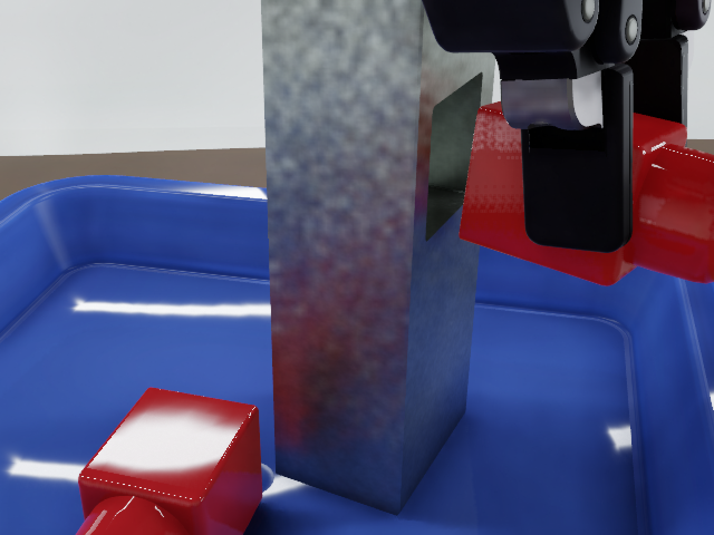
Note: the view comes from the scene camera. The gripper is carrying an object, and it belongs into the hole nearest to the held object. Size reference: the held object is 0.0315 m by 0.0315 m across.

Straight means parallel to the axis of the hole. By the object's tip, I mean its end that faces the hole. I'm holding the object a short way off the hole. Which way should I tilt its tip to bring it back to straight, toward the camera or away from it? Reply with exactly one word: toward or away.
toward
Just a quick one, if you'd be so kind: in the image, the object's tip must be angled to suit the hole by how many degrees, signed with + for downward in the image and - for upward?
+5°
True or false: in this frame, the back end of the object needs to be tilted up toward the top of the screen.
True
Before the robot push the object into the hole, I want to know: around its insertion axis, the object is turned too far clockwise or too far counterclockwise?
Too far clockwise
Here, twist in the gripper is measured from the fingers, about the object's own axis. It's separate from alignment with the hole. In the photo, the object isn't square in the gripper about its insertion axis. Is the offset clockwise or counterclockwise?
Clockwise
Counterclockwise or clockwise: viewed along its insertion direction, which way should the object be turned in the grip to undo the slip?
It should be turned counterclockwise in the grip.
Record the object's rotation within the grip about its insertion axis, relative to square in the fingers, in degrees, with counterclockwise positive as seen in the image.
-5°
